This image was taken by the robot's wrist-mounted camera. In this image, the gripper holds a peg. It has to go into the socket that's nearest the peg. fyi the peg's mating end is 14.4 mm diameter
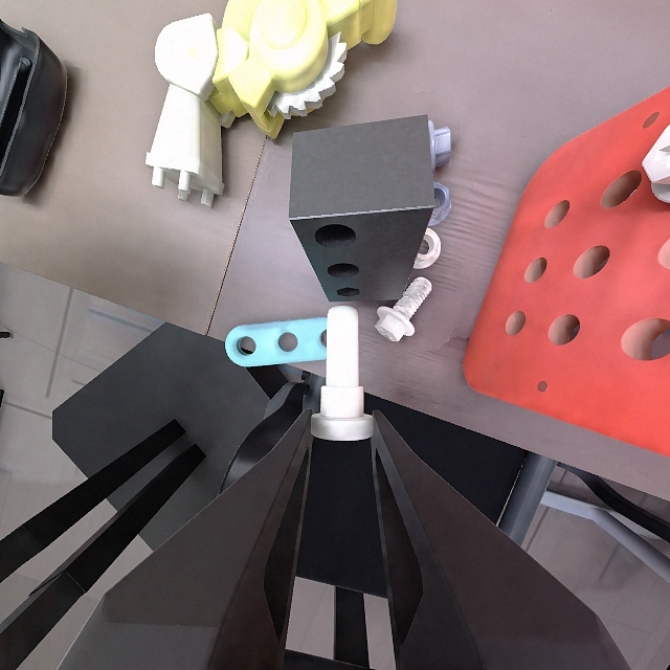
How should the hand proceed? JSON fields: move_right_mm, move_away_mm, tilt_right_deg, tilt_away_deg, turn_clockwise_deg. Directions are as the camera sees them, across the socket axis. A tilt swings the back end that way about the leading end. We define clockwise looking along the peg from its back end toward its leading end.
{"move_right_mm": 0.1, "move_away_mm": 0.4, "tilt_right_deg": 0, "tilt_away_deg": -1, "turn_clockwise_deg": 0}
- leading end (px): (342, 309)
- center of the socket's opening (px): (343, 270)
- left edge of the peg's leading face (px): (328, 309)
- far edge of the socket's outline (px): (343, 277)
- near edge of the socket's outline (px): (343, 263)
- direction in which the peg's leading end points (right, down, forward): [0.01, -0.98, 0.19]
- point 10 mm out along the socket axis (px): (343, 290)
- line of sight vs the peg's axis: 73°
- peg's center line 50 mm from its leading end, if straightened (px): (342, 420)
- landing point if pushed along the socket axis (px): (343, 270)
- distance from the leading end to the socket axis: 0.0 cm
